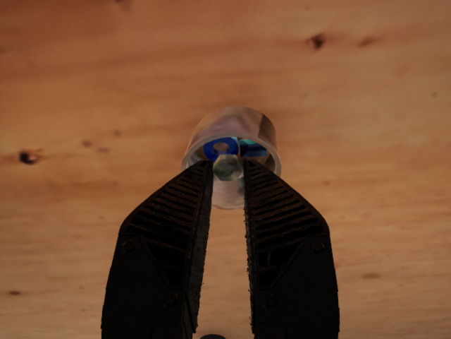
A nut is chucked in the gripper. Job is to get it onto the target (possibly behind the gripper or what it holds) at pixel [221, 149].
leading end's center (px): [228, 163]
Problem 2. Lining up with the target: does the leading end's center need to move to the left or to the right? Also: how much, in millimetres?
left, 3.3 mm
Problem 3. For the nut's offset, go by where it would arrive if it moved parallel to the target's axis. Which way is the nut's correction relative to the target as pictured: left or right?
Left
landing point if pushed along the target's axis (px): [228, 154]
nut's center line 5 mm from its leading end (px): [227, 172]
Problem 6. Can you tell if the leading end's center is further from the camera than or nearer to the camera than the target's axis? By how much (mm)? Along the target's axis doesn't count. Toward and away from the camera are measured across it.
further, 2.4 mm
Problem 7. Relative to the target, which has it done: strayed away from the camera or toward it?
away
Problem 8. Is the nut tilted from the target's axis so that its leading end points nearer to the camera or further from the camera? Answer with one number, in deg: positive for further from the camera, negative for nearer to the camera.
-4.8
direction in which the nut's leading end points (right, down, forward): [0.03, -0.71, 0.70]
